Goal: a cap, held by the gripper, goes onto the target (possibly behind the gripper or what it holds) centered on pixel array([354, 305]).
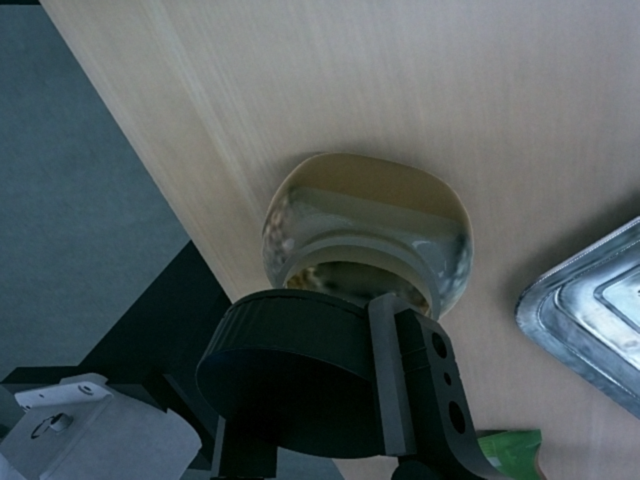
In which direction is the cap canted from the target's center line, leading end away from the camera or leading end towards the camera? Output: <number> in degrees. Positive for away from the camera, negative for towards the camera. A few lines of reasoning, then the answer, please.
Leading end at (311, 354)
10 mm back along its center line: (304, 382)
If it were straight, that would be at (305, 380)
The difference has a component of 1.5 px away from the camera
At about 1.83 px/mm, that's 1.5 / 1.83 = 0.8 mm
Its back end leans asin(0.8 / 10) = 5° that way, so its leading end points towards the camera
So: -5
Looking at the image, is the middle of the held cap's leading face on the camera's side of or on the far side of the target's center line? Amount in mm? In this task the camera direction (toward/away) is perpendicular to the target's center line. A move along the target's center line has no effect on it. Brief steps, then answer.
Leading end at (311, 354), target at (354, 305)
Gap along the axis ≈ 22.3 mm
Pushed straight on, it lands at (323, 307)
Its miss has a component of 8.7 px away from the camera
Scale that way ≈ 1.84 px/mm
Offset = 8.7 / 1.84 = 4.7 mm
So: 4.7 mm to the far side
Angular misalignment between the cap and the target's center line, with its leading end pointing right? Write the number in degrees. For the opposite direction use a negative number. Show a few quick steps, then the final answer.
Leading end at (311, 354)
10 mm back along its center line: (304, 382)
If it were straight, that would be at (305, 380)
The difference has a component of 0.6 px left
At about 3.18 px/mm, that's 0.6 / 3.18 = 0.2 mm
Its back end leans asin(0.2 / 10) = 1° that way, so its leading end points right
So: +1
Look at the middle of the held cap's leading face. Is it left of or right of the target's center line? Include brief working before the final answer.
Leading end at (311, 354), target at (354, 305)
Gap along the axis ≈ 22.3 mm
Pushed straight on, it lands at (323, 307)
Its miss has a component of 29.9 px left
Scale that way ≈ 2.6 px/mm
Offset = 29.9 / 2.6 = 11.5 mm
So: Left
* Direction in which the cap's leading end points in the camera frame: [0.21, -0.62, 0.76]
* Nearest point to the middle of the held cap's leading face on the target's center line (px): (347, 353)
